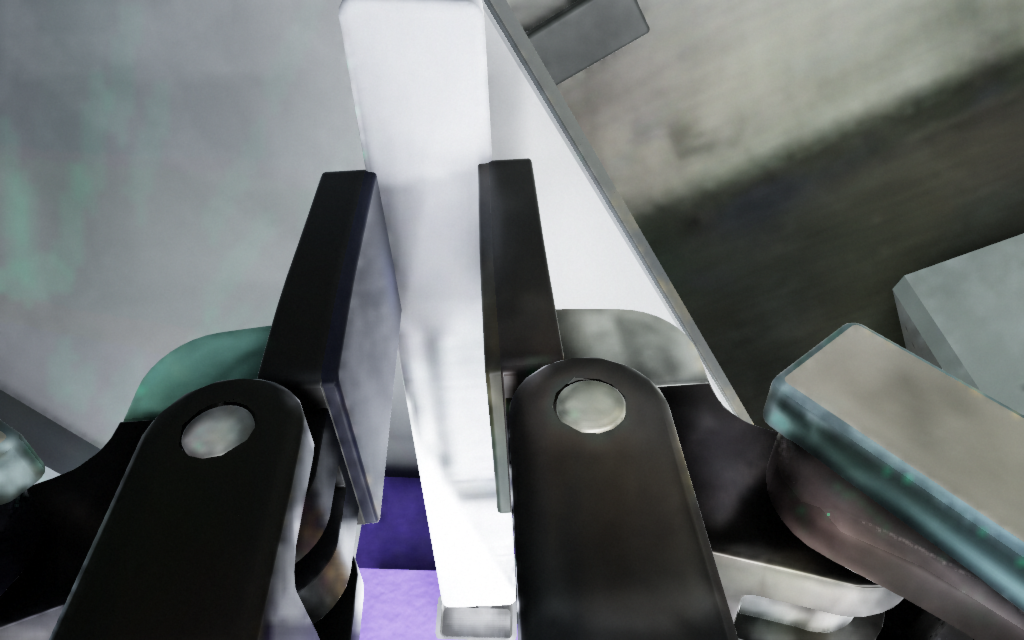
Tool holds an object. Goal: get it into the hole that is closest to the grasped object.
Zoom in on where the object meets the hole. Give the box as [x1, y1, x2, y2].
[330, 330, 640, 640]
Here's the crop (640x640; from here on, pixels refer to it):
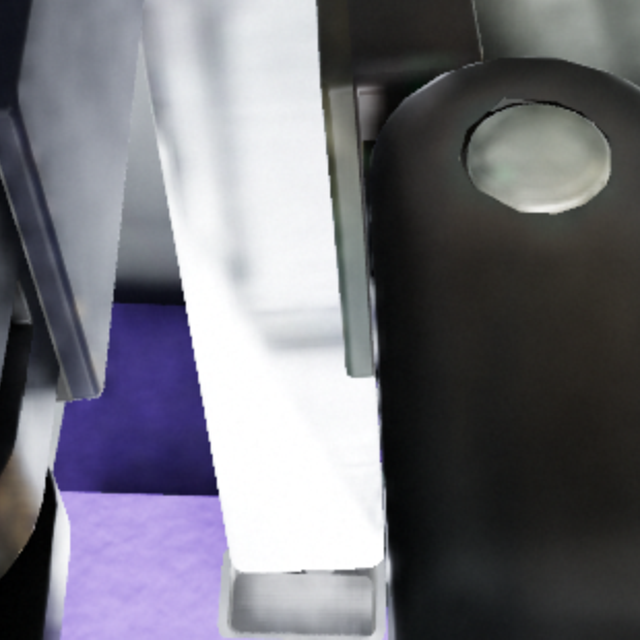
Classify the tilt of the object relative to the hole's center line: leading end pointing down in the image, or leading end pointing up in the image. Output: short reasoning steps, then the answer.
Leading end at [310, 540]
50 mm back along its center line: [278, 233]
If it were straight, that would be at [320, 392]
The difference has a component of 168.0 px up in the image
At about 11.67 px/mm, that's 168.0 / 11.67 = 14.4 mm
Its rear end leans asin(14.4 / 50) = 17° that way, so its leading end points down in the image
Final answer: down
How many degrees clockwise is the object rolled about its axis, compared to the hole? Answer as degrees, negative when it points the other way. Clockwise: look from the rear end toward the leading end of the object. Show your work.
Across its leading end, its midline runs from [238, 546] to [382, 535]
Matched to the hole, that would run from [239, 540] to [382, 540]
So it's rolled about 5° counterclockwise
Final answer: -5
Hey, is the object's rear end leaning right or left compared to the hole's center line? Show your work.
Leading end at [310, 540]
50 mm back along its center line: [278, 233]
If it were straight, that would be at [320, 392]
The difference has a component of 46.7 px left
At about 12.19 px/mm, that's 46.7 / 12.19 = 3.8 mm
Its rear end leans asin(3.8 / 50) = 4° that way, so its leading end points right
Final answer: left
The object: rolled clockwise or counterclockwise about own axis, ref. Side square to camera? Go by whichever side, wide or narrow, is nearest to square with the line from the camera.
clockwise
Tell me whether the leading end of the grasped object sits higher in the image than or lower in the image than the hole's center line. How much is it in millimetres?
higher, 2.2 mm
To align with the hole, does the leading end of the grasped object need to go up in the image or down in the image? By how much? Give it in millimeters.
down, 2.2 mm
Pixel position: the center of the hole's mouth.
[303, 593]
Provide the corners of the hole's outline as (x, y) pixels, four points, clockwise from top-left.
[232, 551], [377, 556], [376, 637], [226, 632]
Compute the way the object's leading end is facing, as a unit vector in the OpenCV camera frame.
[0.03, 0.78, 0.63]
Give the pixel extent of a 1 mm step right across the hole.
8.6
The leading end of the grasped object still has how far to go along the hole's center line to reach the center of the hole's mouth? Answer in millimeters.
Can't tell exactly when looking along the axis: about 14 to 33 mm. A look from the side would settle it.
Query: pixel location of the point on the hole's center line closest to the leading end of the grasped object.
[304, 562]
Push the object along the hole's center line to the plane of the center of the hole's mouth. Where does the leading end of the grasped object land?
[308, 574]
